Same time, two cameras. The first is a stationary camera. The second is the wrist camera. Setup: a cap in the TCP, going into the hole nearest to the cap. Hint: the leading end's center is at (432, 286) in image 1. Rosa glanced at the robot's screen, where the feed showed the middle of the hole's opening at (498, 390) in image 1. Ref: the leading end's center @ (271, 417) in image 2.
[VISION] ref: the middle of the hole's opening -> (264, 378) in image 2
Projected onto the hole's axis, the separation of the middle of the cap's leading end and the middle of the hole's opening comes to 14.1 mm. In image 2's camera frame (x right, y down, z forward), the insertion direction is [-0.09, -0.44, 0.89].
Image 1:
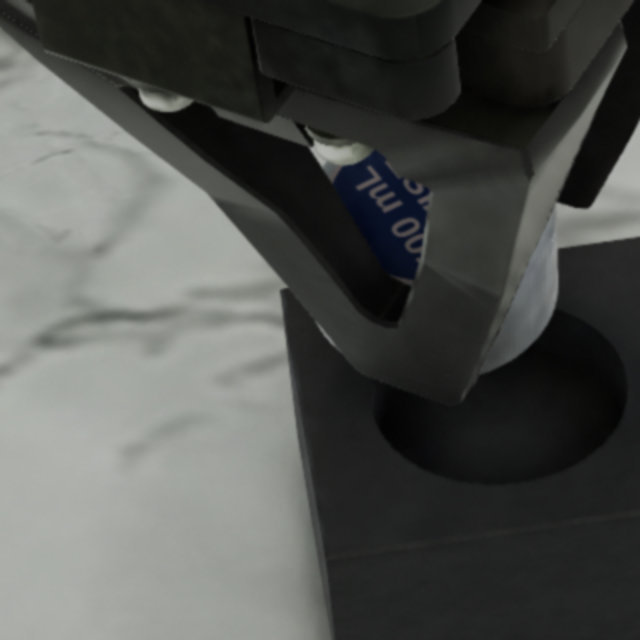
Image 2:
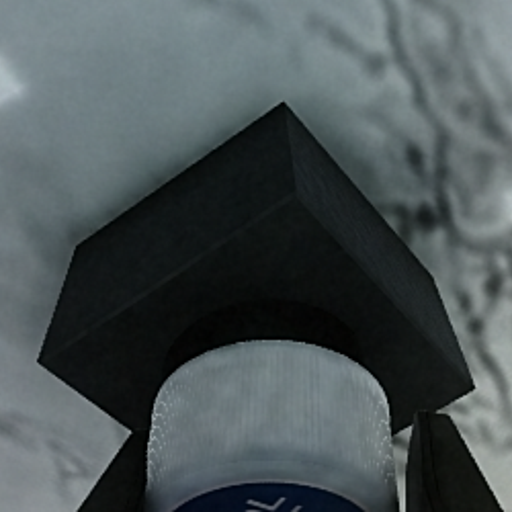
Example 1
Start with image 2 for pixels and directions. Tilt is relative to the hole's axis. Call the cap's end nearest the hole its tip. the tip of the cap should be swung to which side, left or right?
left
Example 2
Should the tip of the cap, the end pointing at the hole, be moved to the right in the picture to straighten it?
No
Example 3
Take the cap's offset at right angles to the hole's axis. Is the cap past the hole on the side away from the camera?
No
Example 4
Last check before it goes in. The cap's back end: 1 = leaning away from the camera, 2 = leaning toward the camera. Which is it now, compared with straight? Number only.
1
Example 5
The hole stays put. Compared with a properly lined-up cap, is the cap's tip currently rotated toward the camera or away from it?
The tip is rotated 5° toward the camera.
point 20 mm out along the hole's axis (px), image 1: (491, 274)
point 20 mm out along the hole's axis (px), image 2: (270, 503)
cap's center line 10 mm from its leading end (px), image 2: (269, 495)
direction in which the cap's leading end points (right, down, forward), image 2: [-0.02, -0.52, 0.86]
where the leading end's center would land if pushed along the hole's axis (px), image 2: (267, 336)
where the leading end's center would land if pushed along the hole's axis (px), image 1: (439, 367)
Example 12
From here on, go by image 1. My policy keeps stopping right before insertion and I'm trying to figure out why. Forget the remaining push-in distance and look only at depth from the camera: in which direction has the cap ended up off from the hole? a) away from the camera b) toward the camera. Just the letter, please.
a
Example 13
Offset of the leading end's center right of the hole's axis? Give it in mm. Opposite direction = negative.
-7
